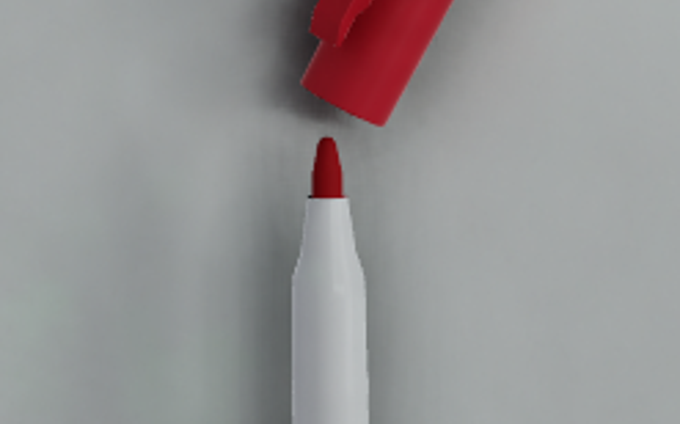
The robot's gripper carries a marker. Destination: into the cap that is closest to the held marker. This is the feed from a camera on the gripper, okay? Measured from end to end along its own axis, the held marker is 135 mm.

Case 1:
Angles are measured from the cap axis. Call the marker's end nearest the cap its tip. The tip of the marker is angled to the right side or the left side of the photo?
It is angled to the left side.
